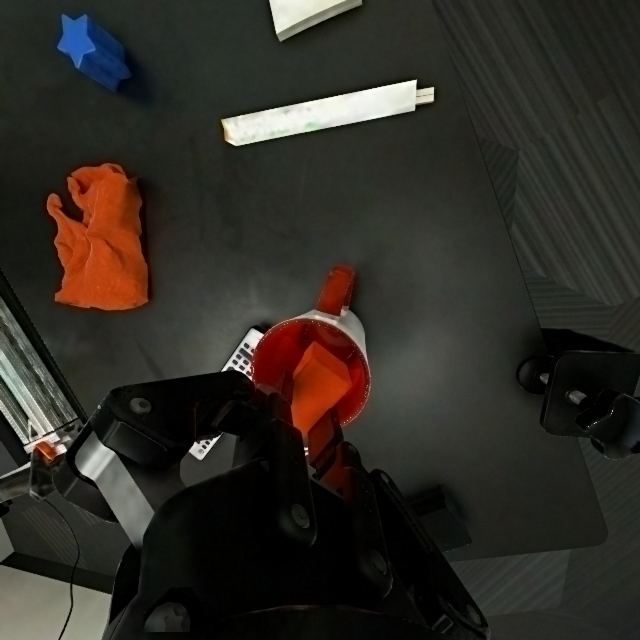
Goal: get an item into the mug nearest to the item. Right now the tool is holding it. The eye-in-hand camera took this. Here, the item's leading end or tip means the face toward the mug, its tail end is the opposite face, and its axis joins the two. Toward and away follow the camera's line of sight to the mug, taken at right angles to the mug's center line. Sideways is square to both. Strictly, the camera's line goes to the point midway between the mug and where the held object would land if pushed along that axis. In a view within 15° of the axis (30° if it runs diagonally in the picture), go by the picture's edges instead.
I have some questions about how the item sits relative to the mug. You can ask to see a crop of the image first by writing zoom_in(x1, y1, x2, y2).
zoom_in(220, 300, 400, 480)
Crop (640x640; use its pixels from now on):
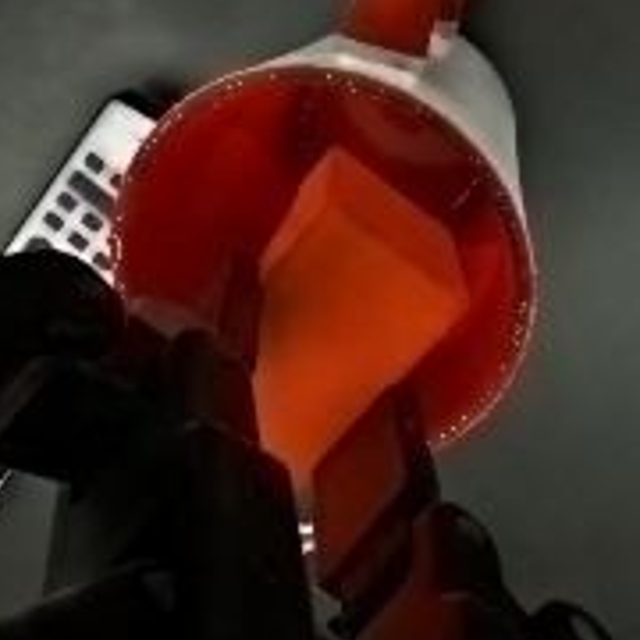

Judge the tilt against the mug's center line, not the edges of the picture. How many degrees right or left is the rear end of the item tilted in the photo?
11° right.
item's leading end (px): (296, 300)
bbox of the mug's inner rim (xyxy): [122, 83, 514, 460]
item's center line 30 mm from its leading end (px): (286, 384)
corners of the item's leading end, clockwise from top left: (334, 140), (453, 231), (261, 446), (144, 366)
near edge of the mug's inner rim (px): (408, 112)
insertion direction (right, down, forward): [0.20, -0.22, 0.95]
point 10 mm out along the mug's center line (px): (298, 301)
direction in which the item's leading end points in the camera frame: [-0.01, -0.24, 0.97]
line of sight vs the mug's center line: 29 degrees
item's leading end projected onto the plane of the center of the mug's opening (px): (308, 279)
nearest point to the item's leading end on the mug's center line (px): (298, 300)
